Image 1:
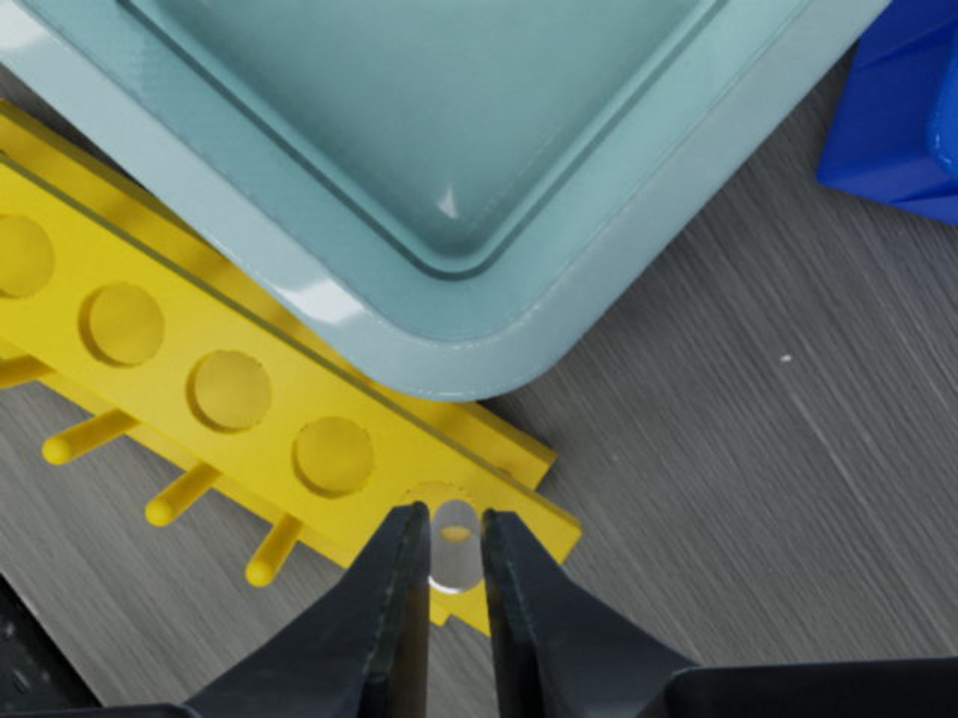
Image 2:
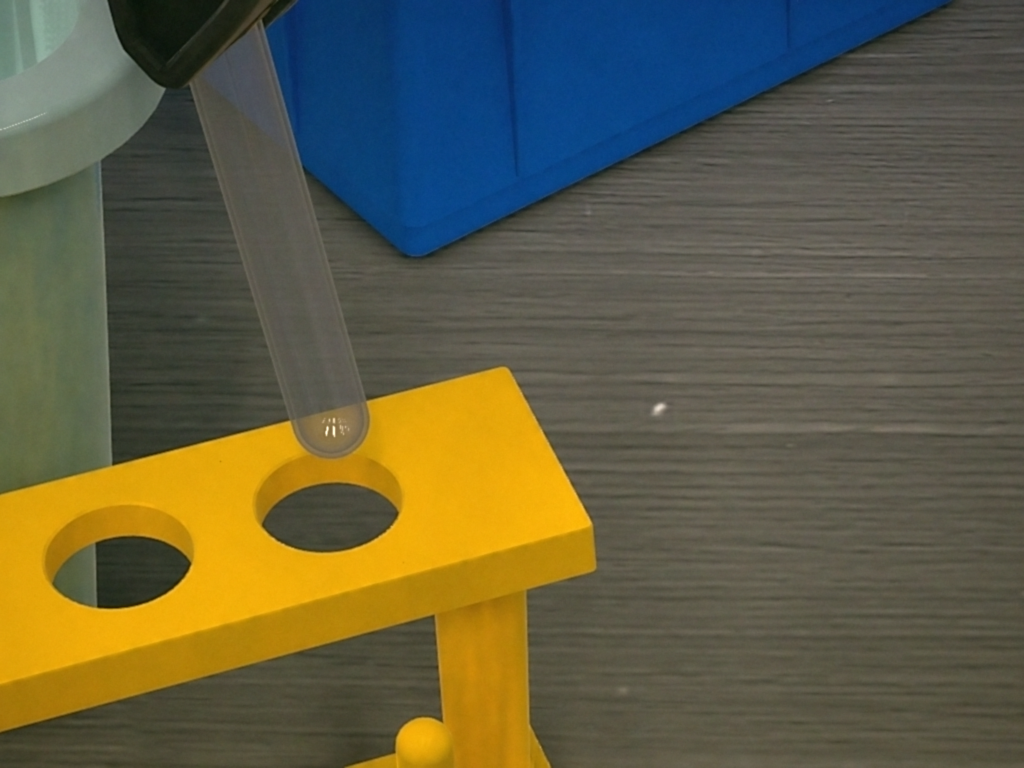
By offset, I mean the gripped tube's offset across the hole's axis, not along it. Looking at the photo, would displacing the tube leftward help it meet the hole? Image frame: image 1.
Yes

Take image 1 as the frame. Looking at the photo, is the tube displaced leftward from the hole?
No

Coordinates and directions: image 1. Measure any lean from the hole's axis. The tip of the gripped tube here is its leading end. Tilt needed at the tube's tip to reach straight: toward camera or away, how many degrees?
Toward, 13°

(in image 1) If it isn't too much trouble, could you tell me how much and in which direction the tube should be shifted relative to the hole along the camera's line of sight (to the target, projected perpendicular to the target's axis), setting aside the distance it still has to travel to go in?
2.2 mm away from the camera
